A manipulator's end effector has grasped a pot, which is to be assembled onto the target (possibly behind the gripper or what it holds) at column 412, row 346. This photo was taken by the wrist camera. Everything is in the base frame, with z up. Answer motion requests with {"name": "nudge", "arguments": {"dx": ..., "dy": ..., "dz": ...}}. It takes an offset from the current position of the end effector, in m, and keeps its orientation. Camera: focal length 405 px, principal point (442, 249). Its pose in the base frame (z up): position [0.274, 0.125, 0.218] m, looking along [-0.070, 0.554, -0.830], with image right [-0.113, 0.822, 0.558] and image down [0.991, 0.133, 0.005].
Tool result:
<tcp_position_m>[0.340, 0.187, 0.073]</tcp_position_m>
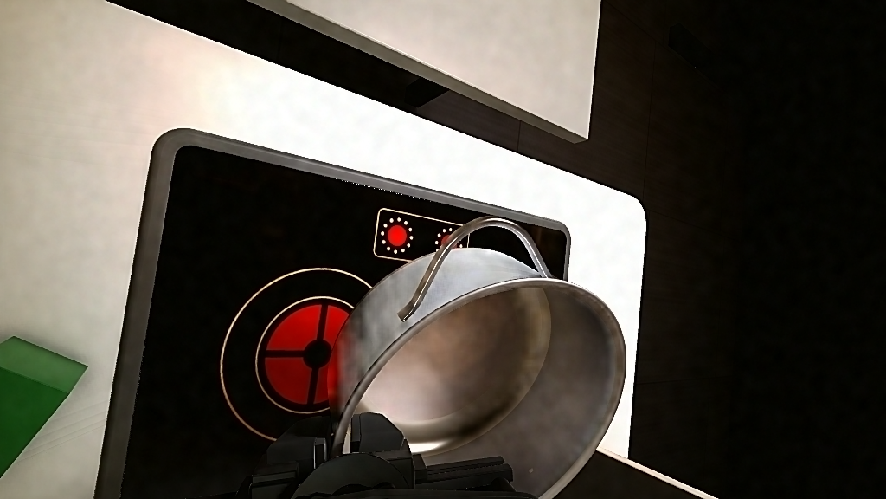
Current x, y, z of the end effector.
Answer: [0.340, 0.187, 0.073]
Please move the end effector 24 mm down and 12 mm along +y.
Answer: {"name": "nudge", "arguments": {"dx": 0.000, "dy": 0.012, "dz": -0.024}}
